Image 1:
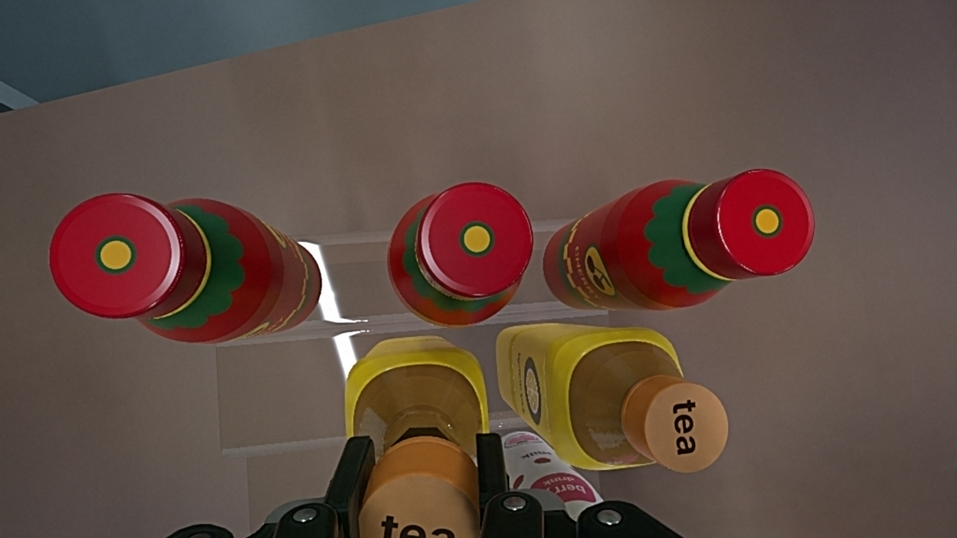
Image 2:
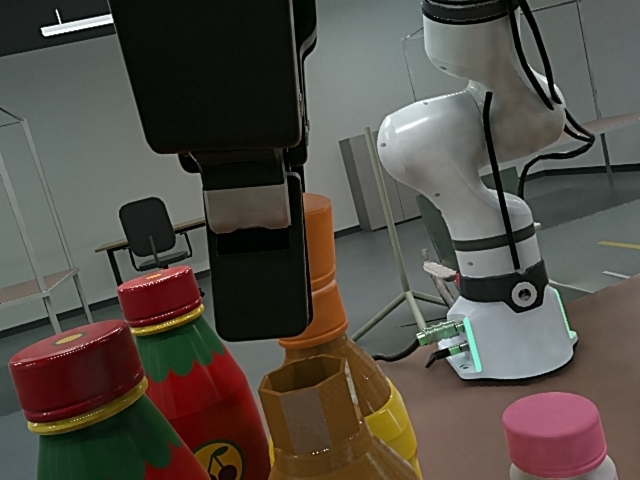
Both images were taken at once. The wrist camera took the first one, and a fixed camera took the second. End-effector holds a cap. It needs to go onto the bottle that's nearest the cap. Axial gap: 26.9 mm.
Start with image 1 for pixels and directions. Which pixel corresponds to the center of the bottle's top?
[422, 460]
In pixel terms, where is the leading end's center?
[426, 487]
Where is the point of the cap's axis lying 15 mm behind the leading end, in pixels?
[421, 519]
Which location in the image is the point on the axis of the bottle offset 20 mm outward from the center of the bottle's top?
[424, 479]
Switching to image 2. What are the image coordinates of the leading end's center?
[277, 279]
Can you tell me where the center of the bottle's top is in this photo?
[302, 373]
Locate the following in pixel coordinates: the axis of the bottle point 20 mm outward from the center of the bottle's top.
[283, 304]
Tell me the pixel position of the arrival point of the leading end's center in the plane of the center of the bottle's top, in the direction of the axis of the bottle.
[303, 373]
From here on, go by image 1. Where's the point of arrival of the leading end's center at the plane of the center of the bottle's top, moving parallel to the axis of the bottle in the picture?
[423, 461]
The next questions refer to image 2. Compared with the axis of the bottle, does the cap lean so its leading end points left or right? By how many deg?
Left, 11°
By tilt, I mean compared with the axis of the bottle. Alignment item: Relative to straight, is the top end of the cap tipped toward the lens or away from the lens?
The top end is tipped 9° toward the lens.
